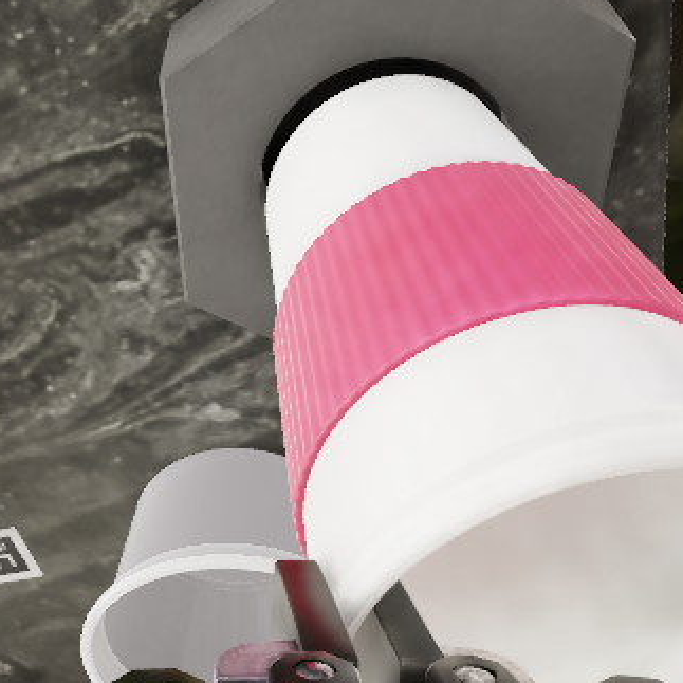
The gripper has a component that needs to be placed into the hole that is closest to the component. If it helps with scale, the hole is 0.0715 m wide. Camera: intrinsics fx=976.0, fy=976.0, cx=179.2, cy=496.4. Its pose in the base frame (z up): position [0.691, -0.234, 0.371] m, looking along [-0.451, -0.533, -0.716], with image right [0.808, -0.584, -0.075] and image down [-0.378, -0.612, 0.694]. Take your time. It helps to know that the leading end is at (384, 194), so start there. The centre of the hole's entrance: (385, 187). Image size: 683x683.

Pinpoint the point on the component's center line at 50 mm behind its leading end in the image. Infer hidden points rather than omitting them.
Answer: (428, 291)

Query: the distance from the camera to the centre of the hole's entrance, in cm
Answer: 29.6 cm

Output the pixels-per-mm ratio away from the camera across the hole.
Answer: 3.2

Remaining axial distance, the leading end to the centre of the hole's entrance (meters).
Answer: 0.0046 m

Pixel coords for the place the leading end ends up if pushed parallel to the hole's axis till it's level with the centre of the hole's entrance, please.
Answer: (383, 187)

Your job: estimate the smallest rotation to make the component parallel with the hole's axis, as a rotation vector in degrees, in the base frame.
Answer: [-4, -6, 0]

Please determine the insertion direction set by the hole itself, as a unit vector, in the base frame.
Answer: [0.00, 0.00, -1.00]

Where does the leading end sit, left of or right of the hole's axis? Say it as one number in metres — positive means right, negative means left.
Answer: -0.0004

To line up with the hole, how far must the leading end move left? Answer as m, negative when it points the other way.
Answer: -0.0004

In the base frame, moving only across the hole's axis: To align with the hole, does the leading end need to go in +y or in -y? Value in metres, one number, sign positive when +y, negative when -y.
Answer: -0.0004

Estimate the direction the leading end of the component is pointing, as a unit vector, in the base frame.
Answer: [-0.11, 0.08, -0.99]
